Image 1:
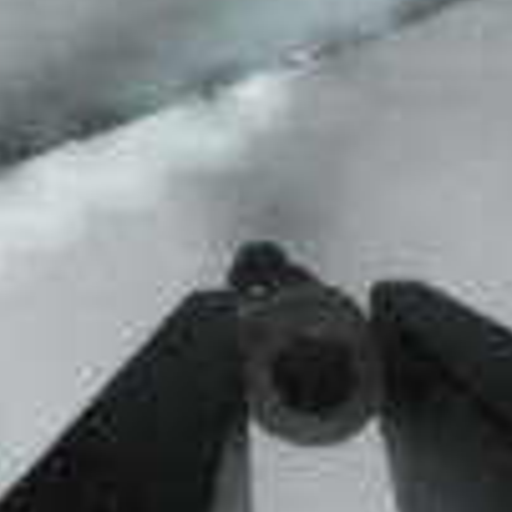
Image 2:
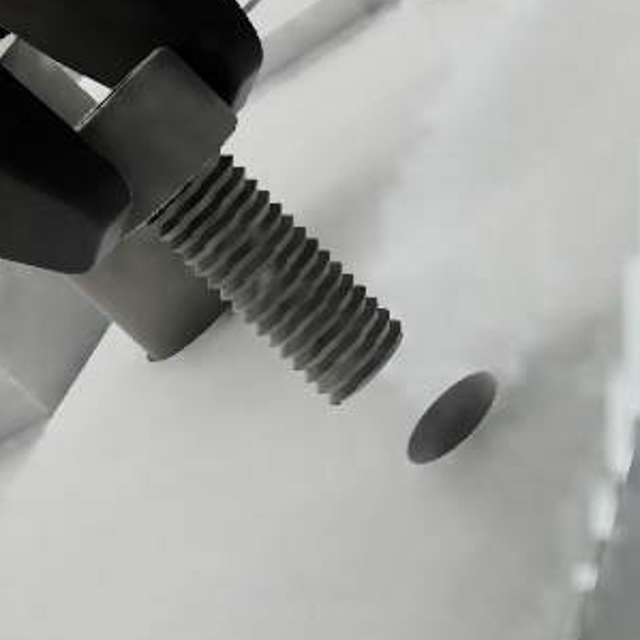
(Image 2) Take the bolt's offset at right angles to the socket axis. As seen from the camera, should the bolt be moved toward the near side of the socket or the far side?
near

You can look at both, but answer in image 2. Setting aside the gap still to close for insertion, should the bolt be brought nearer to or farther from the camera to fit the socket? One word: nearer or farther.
nearer

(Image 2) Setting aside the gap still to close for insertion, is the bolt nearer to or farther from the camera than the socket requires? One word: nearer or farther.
farther

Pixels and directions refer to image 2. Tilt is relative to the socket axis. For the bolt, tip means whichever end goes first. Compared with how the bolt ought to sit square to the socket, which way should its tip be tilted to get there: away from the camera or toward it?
Away from the camera

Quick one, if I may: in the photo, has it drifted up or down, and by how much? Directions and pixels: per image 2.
Down, 2 mm

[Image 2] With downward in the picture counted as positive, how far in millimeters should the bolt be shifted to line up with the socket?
-2 mm
